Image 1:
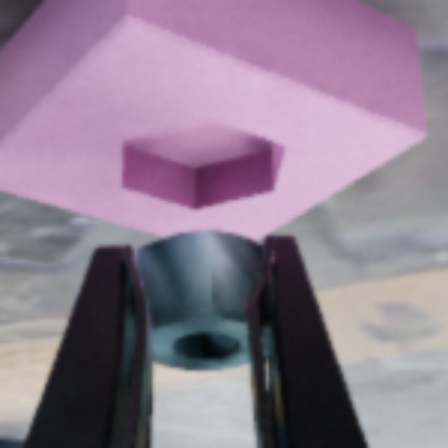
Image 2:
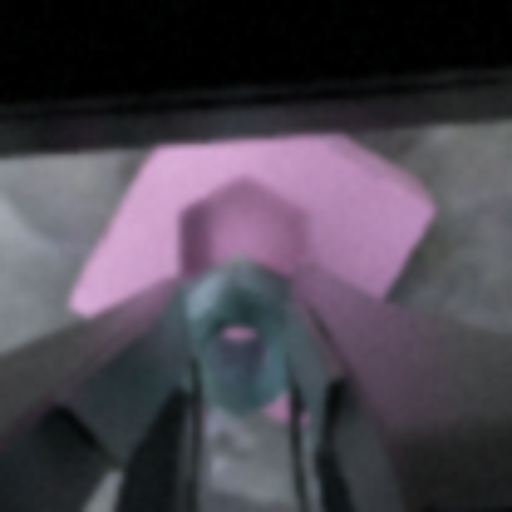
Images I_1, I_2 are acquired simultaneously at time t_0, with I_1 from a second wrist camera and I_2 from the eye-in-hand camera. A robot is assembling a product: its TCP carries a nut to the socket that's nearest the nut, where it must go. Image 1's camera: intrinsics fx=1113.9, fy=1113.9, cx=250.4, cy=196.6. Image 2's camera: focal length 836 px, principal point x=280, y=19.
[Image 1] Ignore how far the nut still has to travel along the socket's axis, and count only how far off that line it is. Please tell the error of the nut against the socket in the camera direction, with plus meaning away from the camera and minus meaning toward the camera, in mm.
-3.2 mm
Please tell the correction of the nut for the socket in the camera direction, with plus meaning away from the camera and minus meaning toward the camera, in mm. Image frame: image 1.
+3.2 mm
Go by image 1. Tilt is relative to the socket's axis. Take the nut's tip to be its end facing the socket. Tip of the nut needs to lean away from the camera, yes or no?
No
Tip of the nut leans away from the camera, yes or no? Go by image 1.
Yes
